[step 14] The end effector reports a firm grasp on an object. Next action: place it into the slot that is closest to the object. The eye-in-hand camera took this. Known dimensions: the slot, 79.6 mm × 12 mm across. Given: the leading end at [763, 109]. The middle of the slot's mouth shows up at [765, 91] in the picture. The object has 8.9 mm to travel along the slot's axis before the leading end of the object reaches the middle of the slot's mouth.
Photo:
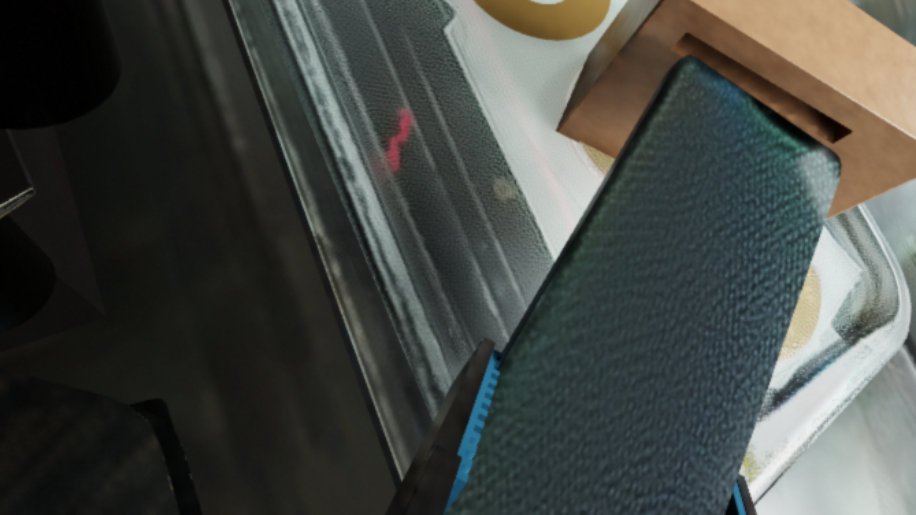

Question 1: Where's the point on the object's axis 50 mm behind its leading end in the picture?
[710, 224]
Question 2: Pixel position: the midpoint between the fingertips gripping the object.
[605, 434]
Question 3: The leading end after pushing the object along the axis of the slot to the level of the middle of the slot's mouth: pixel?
[766, 91]
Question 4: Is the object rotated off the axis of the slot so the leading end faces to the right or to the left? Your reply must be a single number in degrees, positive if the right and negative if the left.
13
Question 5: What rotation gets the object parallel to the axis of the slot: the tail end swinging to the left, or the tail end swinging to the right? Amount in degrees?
right, 13 degrees
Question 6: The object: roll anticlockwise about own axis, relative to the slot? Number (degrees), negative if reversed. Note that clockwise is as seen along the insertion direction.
3
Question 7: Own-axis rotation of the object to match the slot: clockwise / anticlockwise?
clockwise
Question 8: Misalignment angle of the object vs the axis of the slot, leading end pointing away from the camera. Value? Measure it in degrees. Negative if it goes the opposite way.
-8
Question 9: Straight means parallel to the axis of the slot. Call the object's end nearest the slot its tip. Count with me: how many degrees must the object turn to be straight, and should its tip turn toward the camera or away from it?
8 degrees, away from the camera.
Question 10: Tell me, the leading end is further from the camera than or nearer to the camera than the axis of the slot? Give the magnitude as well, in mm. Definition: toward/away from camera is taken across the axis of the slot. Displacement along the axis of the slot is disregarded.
nearer, 0.3 mm
